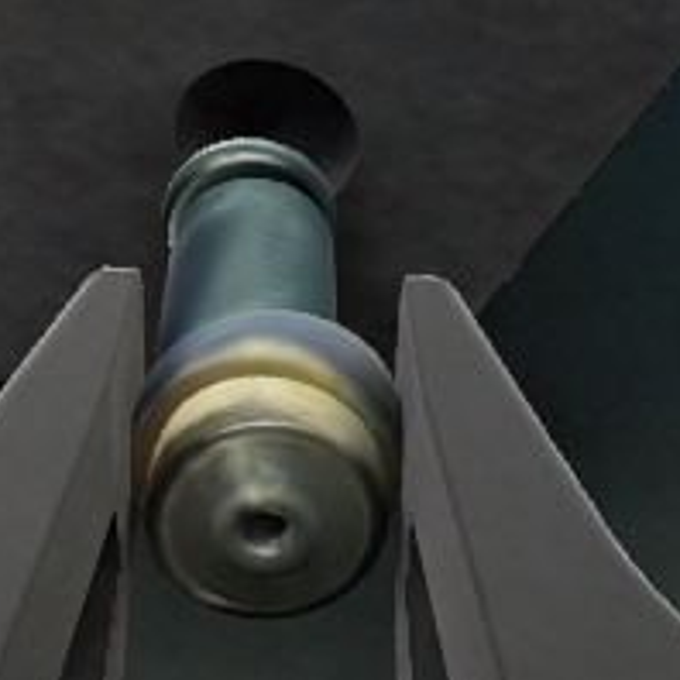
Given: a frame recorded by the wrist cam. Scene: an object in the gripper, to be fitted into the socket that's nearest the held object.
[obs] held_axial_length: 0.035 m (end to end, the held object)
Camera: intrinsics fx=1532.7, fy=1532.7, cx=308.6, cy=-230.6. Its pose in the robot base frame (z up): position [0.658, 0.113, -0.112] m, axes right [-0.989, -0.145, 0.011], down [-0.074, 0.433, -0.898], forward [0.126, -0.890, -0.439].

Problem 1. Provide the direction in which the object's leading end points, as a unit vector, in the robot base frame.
[0.15, -0.97, -0.17]
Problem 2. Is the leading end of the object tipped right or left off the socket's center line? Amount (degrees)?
Left, 7 degrees
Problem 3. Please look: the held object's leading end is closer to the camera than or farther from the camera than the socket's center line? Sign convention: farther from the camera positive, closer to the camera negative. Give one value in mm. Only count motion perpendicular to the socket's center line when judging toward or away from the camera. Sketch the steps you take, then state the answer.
Leading end at (249,213), socket at (267,138)
Gap along the axis ≈ 6.6 mm
Pushed straight in, it lands at (263,160)
Its miss has a component of 22.9 px farther from the camera
Scale that way ≈ 9.06 px/mm
Offset = 22.9 / 9.06 = 2.5 mm
So: 2.5
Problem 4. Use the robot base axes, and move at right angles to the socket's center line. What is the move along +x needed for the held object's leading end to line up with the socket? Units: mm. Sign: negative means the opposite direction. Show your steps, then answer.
Move right ≈ -0.2 mm, along [-0.98, 0.00, -0.20]
Move farther from the camera ≈ -2.5 mm, along [0.20, 0.00, -0.98]
x: -0.2 × -0.98 + -2.5 × 0.2 = -0.3 mm
So: -0.3
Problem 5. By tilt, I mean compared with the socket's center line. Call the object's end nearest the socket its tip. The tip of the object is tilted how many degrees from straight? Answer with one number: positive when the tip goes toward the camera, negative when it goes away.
-12°
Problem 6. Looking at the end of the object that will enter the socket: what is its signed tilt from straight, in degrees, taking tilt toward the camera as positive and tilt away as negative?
-12°
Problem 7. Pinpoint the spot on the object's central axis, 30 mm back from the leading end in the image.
(237,476)
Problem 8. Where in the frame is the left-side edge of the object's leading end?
(163,196)
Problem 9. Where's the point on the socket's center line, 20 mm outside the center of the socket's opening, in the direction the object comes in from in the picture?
(221,313)
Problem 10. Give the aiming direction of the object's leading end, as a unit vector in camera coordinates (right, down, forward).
[-0.01, -0.28, 0.96]
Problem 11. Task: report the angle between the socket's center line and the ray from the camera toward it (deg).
41 degrees
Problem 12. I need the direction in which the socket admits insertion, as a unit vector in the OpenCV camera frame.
[0.15, -0.43, 0.89]
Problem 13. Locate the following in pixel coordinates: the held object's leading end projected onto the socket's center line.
(253,190)
